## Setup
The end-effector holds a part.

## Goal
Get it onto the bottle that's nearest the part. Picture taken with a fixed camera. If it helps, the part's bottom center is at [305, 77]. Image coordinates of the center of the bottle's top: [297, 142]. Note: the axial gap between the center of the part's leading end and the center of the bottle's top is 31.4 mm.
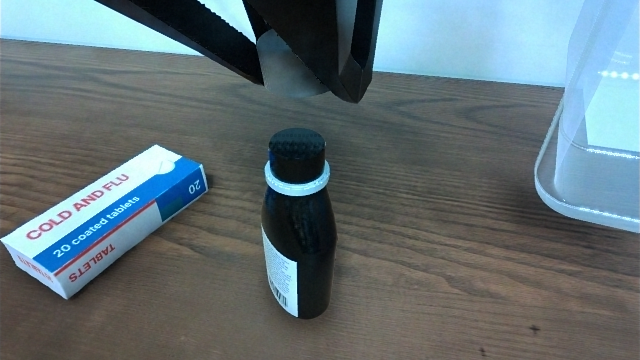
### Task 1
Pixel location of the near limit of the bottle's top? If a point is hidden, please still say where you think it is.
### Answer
[296, 159]
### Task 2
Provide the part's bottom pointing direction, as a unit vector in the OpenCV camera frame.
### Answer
[0.11, 0.74, 0.66]
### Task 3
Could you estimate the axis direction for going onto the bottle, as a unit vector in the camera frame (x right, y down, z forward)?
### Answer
[-0.03, 0.77, 0.64]
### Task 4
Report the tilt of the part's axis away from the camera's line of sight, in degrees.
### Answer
65
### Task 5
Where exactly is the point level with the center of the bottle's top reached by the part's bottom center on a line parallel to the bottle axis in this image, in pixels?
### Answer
[305, 148]
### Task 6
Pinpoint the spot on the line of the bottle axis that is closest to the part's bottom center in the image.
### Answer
[296, 72]
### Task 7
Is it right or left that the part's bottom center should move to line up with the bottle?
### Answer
left
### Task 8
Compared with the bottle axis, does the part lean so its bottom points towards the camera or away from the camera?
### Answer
away
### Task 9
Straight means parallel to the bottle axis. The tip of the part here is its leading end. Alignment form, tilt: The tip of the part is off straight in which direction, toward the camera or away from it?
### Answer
The tip is off straight by 2° away from the camera.
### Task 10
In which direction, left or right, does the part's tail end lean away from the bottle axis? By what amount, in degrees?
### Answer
8° left
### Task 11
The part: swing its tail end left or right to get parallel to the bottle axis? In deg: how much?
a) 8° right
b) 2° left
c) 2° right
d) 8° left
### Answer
a
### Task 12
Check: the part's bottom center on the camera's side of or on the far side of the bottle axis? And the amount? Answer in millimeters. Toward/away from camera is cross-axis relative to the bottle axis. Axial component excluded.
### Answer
5 mm to the camera's side
